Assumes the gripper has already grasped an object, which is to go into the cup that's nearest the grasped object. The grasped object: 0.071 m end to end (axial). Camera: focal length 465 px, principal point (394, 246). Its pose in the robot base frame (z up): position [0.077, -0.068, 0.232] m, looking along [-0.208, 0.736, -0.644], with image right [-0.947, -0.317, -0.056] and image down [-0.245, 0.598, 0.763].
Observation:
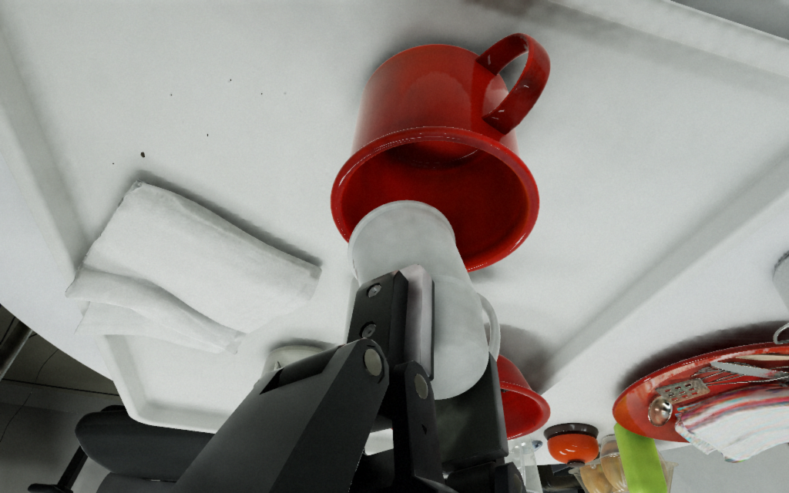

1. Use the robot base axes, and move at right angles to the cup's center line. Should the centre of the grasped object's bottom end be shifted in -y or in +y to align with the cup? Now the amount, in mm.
-y, 5 mm

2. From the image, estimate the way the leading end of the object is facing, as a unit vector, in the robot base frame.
[0.11, 0.38, -0.92]

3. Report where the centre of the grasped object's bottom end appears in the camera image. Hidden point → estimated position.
(401, 249)

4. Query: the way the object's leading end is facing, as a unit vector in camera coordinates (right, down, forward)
[-0.17, -0.50, 0.85]

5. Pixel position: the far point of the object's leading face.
(405, 292)

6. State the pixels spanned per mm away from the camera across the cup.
1.6

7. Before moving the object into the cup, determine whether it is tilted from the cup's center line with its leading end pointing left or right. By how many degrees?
left, 13.2°

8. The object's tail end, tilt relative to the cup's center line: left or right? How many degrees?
right, 13.2°

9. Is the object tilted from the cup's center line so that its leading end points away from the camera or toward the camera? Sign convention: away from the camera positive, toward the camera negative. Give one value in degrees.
19.5

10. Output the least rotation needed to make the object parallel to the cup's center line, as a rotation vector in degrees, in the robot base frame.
[-23, 6, 0]

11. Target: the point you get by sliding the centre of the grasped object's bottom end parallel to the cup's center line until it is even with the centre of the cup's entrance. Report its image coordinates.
(403, 217)

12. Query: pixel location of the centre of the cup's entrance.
(432, 217)
